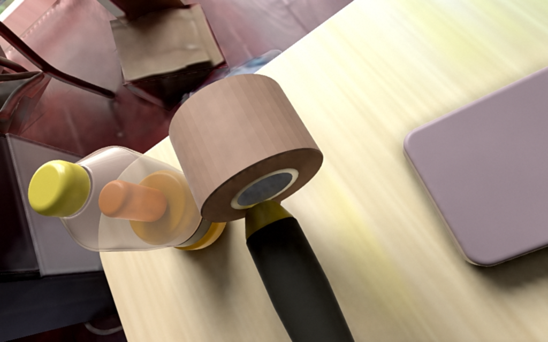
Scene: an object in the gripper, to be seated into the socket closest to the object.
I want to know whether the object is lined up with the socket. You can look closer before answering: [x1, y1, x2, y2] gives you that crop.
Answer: [70, 52, 360, 342]
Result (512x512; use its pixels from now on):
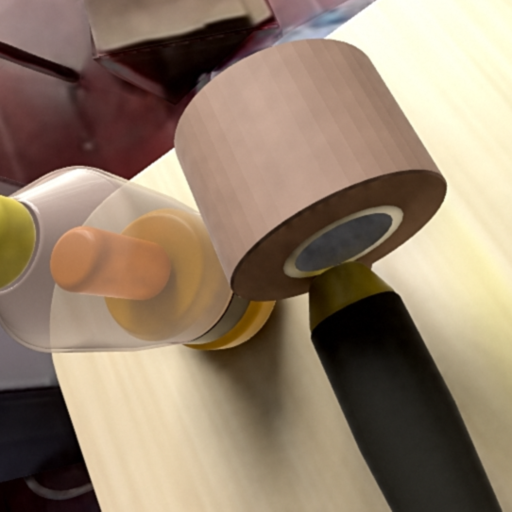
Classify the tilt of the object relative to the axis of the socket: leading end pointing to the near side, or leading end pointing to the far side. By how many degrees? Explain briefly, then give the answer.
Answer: Leading end at (333,270)
50 mm back along its center line: (432,476)
If it were straight, that would be at (434,475)
The difference has a component of 0.1 px to the near side
At about 0.48 px/mm, that's 0.1 / 0.48 = 0.2 mm
Its back end leans asin(0.2 / 50) = 0° that way
So: 0 degrees
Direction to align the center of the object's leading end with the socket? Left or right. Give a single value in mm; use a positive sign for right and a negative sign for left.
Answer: 5.2
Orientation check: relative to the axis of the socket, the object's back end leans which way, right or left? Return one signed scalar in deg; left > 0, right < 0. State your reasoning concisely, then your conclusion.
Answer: Leading end at (333,270)
50 mm back along its center line: (432,476)
If it were straight, that would be at (434,475)
The difference has a component of 2.9 px left
At about 4.8 px/mm, that's 2.9 / 4.8 = 0.6 mm
Its back end leans asin(0.6 / 50) = 1° that way, so its leading end points right
So: 1
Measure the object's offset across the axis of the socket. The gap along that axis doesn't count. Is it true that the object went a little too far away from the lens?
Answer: Yes
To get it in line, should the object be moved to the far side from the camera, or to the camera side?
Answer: To the camera side, 12.3 mm.
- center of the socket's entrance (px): (344,243)
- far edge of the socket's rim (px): (351,258)
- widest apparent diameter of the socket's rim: 108 px
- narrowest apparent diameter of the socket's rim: 35 px
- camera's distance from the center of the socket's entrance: 12.2 cm
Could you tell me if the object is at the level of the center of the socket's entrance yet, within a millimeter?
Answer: yes
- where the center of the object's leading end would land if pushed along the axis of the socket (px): (332,268)
